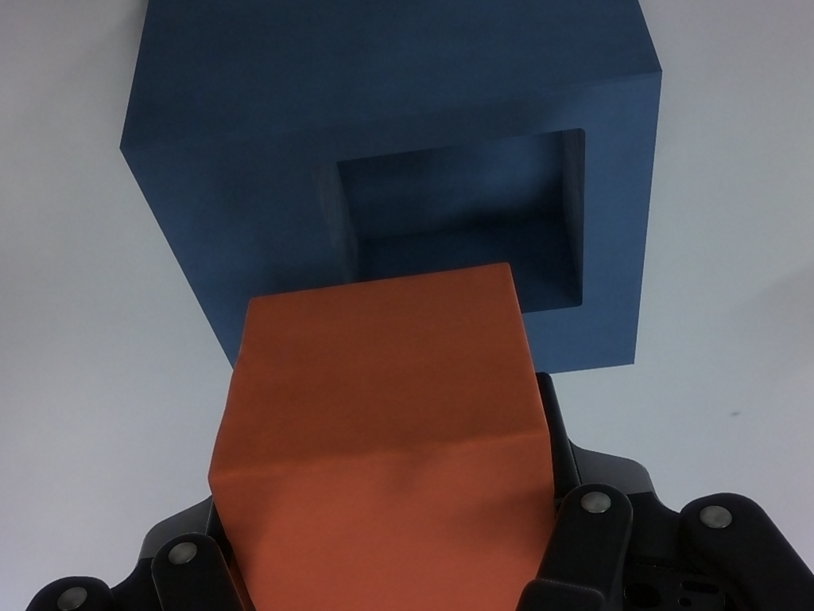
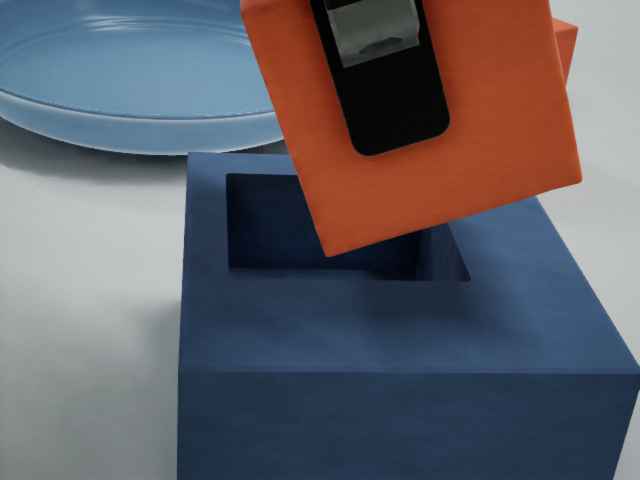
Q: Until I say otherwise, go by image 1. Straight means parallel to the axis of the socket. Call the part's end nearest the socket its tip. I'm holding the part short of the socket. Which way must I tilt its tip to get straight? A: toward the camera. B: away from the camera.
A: A
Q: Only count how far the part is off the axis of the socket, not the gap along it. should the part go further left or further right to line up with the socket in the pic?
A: further right
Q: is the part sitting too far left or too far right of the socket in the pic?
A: too far left
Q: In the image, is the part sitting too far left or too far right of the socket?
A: Left
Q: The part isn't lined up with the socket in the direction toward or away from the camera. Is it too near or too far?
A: Too far
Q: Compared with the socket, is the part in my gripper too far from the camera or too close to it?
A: It's too far from the camera.
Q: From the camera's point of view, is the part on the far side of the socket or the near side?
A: The far side
